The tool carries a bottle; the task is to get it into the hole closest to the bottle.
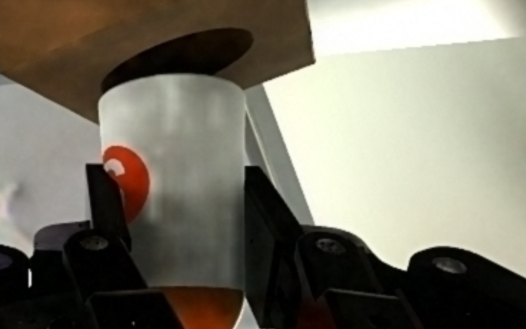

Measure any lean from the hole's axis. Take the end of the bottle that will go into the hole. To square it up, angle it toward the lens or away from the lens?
Toward the lens
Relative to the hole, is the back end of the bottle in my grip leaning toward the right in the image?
No
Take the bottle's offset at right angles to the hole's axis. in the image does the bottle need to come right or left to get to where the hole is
right
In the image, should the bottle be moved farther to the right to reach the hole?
Yes
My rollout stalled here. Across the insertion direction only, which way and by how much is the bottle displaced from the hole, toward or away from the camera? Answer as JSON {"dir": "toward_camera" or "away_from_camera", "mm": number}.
{"dir": "away_from_camera", "mm": 8.7}
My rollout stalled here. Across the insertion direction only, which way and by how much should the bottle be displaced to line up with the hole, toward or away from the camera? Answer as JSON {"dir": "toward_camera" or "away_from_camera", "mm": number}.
{"dir": "toward_camera", "mm": 8.7}
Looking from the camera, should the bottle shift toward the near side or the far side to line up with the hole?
Near side
